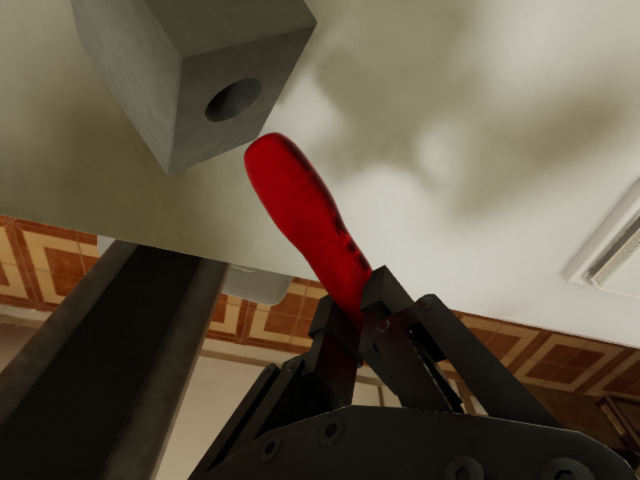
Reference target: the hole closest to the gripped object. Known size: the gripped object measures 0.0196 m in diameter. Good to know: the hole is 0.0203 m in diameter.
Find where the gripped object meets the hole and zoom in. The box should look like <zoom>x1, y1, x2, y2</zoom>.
<zoom>120, 0, 450, 330</zoom>
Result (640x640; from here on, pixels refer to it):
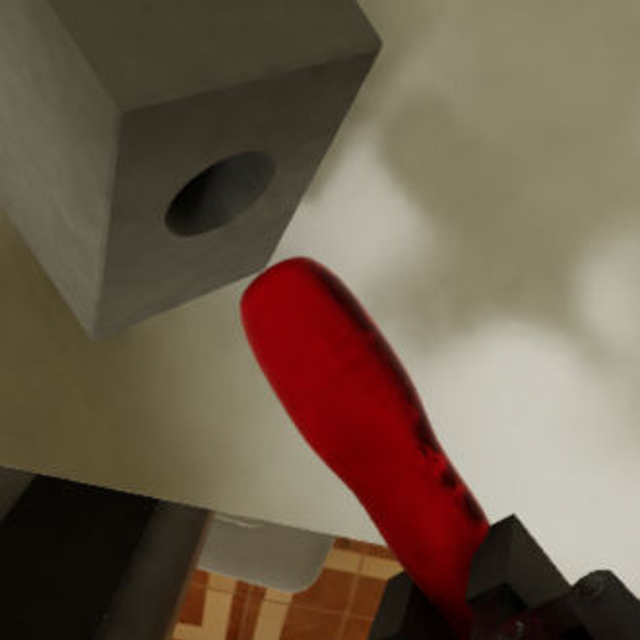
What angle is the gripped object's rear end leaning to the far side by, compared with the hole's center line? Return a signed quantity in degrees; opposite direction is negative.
1
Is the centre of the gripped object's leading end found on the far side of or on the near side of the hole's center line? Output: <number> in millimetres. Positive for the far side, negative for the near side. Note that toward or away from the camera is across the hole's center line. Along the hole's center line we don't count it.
-2.7
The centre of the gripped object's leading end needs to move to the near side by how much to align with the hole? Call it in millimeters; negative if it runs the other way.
-2.7
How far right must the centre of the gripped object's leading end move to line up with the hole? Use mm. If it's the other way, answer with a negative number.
0.3
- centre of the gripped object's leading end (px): [269, 272]
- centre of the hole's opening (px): [221, 196]
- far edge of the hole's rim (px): [235, 217]
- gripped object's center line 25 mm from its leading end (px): [357, 407]
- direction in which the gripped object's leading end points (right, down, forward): [-0.55, -0.84, -0.05]
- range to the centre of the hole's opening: 11.8 cm
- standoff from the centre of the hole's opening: 15.2 mm
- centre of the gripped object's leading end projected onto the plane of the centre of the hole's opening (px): [216, 190]
